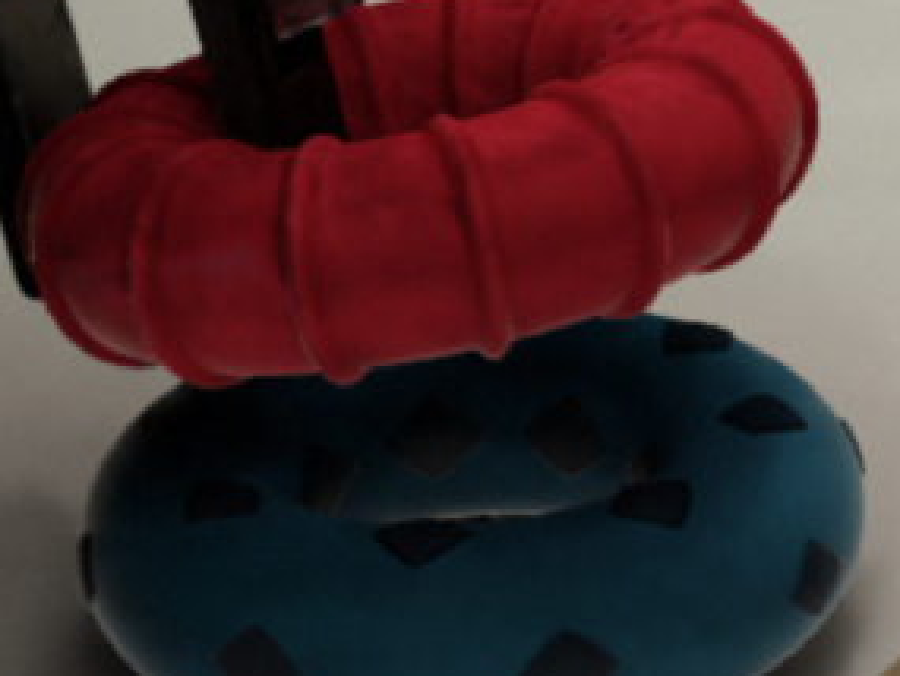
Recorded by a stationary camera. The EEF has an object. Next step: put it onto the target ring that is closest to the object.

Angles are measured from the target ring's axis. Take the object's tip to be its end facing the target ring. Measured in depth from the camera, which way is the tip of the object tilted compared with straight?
Toward the camera

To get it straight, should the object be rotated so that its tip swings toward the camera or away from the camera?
Away from the camera

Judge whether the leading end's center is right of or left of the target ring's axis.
Left

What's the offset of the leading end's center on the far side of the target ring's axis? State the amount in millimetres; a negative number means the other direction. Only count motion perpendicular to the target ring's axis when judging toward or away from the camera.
-2.6

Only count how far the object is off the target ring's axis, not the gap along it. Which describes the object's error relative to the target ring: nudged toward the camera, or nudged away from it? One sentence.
It's nudged toward the camera.

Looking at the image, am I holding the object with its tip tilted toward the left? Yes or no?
No

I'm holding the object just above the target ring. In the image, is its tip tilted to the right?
Yes
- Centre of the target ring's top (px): (467, 409)
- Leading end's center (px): (439, 282)
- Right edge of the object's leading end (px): (774, 218)
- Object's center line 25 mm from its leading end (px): (400, 85)
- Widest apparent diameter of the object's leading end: 677 px
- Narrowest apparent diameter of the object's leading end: 181 px
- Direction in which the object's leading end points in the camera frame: [0.17, 0.95, 0.26]
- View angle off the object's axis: 74°
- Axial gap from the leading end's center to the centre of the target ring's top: 17.9 mm
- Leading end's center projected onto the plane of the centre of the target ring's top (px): (449, 418)
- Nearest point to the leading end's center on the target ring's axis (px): (458, 273)
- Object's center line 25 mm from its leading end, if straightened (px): (426, 87)
